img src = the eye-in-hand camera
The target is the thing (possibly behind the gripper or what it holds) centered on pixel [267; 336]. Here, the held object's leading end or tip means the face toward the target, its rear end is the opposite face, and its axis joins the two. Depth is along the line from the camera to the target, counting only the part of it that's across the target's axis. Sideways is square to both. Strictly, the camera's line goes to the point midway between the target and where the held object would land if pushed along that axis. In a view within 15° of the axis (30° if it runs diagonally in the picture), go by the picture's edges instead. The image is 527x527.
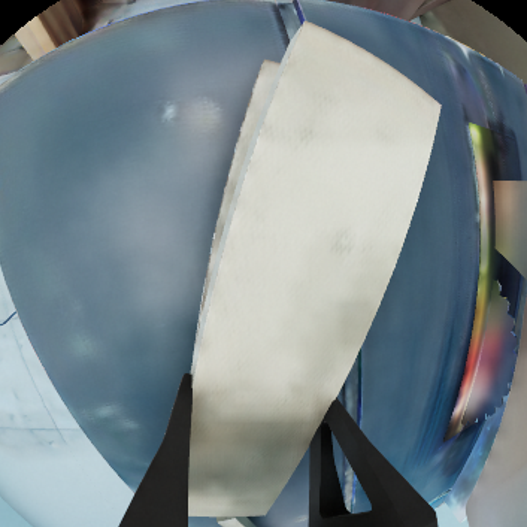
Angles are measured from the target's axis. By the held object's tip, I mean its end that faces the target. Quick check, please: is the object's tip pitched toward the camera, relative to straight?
Yes
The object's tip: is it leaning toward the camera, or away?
toward
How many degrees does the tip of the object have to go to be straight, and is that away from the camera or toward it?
3°, away from the camera
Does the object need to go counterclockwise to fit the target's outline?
Yes
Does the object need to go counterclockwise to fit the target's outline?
Yes
